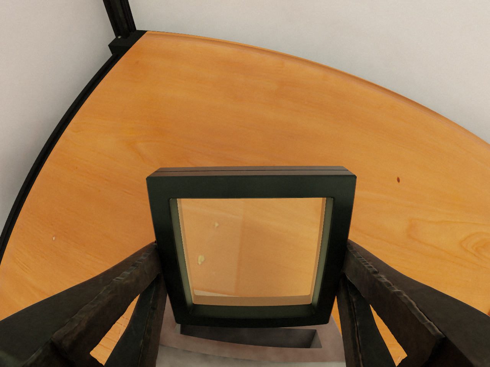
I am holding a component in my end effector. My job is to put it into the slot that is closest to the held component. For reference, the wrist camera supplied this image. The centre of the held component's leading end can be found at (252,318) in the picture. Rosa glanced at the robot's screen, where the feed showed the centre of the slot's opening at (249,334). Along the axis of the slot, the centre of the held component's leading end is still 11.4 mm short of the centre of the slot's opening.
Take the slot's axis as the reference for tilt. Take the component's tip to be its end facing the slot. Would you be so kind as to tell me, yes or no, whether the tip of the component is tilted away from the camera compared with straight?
Yes

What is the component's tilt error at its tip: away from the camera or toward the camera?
The tip is off by 11° away from the camera.

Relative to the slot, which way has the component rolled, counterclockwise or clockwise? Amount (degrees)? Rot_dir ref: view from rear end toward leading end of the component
counterclockwise, 1°

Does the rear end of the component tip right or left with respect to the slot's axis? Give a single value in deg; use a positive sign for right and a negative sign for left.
-7
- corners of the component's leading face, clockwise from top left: (181,304), (322,304), (328,324), (175,324)
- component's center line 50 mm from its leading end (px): (251,223)
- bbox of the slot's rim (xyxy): [173, 314, 322, 348]
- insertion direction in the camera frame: [-0.13, 0.98, 0.13]
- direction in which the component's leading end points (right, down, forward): [0.02, 0.95, 0.30]
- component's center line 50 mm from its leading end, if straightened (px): (270,216)
